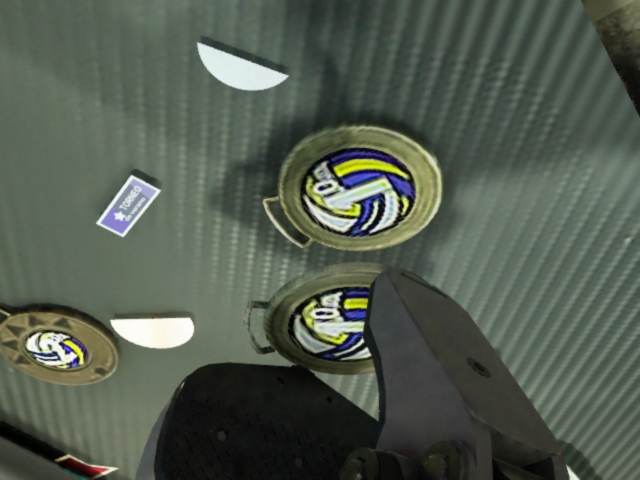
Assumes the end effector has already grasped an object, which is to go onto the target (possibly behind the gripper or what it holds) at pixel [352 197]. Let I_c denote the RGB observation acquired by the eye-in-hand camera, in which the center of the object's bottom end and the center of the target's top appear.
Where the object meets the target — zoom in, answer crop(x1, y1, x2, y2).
crop(220, 80, 580, 440)
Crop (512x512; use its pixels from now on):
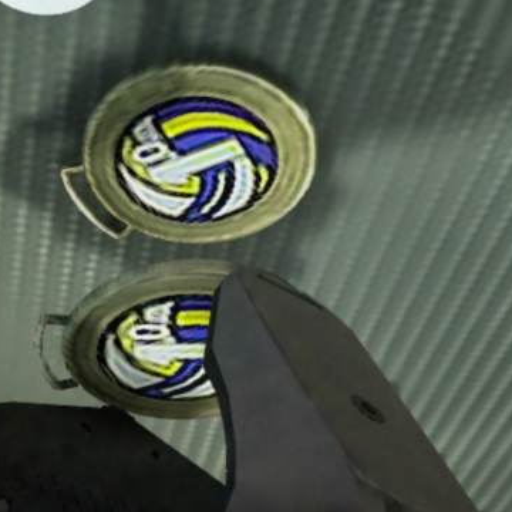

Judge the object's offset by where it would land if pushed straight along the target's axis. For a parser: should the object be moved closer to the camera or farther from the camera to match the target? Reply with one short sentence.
It should be moved closer to the camera.

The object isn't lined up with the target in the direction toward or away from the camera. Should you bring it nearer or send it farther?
Nearer

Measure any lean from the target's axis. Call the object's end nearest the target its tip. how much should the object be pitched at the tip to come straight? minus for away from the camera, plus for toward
-3°

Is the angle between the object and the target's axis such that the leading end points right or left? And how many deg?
Left, 3°

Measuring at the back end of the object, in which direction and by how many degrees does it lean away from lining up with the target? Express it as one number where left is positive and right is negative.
-3°

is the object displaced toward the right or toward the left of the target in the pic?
toward the left

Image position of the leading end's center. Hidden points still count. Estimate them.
(175, 341)

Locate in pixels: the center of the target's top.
(188, 166)

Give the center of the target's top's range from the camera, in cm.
16.8 cm

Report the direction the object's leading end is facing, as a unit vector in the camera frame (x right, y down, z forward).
[-0.03, -0.73, 0.68]

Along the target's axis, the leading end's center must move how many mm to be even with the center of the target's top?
30 mm

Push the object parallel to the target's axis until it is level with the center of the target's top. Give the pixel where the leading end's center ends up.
(177, 210)

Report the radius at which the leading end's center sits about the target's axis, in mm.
10 mm

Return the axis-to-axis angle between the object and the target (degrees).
5°
